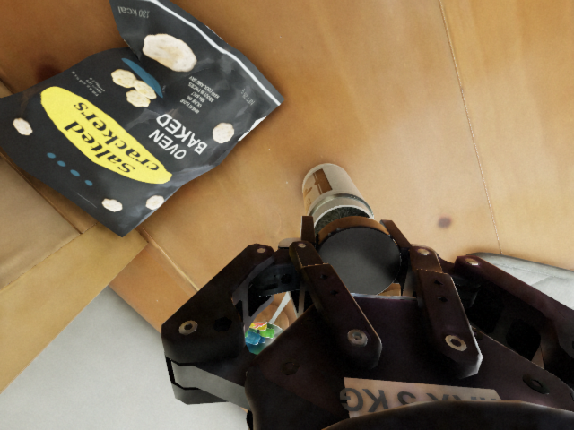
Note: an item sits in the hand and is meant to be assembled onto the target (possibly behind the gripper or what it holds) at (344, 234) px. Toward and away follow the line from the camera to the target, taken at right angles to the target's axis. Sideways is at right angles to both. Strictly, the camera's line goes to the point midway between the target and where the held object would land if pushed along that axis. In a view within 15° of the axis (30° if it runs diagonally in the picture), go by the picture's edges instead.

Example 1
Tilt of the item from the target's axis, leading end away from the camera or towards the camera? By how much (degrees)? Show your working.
If it were straight, the item would be seen about 36° from end-on
It's seen about 33° from end-on
Its rear end leans 36 - 33 = 3° towards the camera, so its leading end points away from the camera
So: 3° away

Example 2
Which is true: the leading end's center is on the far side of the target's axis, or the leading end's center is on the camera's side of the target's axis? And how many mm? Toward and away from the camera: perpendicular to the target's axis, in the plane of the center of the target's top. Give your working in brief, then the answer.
Leading end at (351, 253), target at (344, 234)
Gap along the axis ≈ 18.9 mm
Pushed straight on, it lands at (345, 235)
Its miss has a component of 1.0 px away from the camera
Scale that way ≈ 1.4 px/mm
Offset = 1.0 / 1.4 = 0.7 mm
So: 0.7 mm to the far side
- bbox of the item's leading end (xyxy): [310, 215, 393, 286]
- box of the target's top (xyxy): [311, 205, 377, 261]
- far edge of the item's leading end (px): (362, 284)
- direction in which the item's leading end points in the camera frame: [0.04, -0.39, 0.92]
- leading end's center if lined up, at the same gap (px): (350, 252)
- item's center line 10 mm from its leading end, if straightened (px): (355, 264)
